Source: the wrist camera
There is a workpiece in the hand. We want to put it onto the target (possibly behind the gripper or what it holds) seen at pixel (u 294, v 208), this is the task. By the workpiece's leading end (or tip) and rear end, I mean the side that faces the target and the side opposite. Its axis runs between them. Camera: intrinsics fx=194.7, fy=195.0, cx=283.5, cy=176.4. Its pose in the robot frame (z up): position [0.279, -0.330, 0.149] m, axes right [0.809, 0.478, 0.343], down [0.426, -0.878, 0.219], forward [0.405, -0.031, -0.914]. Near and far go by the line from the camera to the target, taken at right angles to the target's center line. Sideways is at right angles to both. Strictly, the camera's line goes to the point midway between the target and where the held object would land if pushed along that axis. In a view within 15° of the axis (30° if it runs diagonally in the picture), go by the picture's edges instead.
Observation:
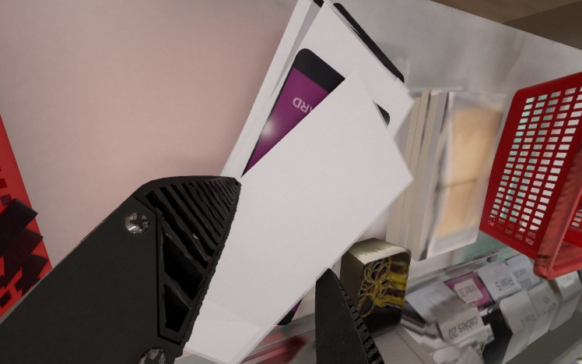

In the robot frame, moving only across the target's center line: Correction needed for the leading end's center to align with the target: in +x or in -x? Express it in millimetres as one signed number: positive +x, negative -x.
-2.6
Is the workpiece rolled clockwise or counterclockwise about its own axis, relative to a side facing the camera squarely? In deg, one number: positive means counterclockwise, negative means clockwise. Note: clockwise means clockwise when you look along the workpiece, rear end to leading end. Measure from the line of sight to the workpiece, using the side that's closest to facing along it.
8.1
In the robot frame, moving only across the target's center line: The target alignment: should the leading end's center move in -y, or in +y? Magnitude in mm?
+y, 13.1 mm
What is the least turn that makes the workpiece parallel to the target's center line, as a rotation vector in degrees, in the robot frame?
[-1, 0, 0]
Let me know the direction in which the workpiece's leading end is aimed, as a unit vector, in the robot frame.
[-0.01, 0.02, -1.00]
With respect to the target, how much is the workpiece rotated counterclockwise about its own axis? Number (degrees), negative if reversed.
-22.3
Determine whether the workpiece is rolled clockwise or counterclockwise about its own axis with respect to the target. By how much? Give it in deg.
clockwise, 22.3°
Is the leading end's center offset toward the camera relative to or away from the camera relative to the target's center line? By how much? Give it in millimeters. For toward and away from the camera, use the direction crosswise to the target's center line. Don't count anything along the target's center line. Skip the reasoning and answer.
away, 7.1 mm
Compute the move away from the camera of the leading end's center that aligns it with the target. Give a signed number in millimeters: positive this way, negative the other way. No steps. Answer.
-7.1
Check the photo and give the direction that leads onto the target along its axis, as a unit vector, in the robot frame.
[0.00, 0.00, -1.00]
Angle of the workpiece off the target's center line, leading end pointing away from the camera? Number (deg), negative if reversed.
-0.8
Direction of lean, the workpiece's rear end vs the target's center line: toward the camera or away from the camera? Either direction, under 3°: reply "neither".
neither
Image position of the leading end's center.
(289, 230)
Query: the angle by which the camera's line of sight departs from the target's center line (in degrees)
32.0°
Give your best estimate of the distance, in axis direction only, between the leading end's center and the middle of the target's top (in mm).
3.1 mm
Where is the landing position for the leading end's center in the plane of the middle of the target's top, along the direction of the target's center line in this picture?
(287, 228)
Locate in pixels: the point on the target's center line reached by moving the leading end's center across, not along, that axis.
(296, 210)
